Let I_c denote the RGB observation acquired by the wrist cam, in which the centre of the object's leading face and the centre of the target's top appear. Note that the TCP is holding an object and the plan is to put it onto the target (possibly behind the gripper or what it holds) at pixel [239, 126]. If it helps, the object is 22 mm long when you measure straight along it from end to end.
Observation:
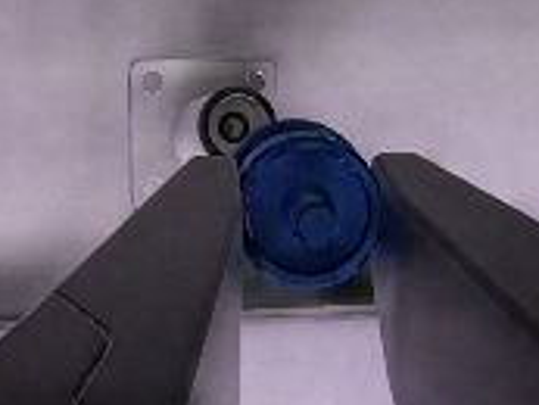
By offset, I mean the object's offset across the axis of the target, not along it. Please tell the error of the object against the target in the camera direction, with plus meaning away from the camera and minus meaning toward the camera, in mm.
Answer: +3.6 mm

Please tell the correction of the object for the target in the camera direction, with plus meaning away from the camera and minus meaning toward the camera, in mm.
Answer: -3.6 mm

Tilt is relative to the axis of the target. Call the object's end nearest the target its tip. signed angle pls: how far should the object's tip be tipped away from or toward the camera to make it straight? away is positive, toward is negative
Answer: -13°

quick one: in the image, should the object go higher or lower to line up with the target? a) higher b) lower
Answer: a

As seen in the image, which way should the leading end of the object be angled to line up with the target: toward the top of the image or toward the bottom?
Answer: bottom
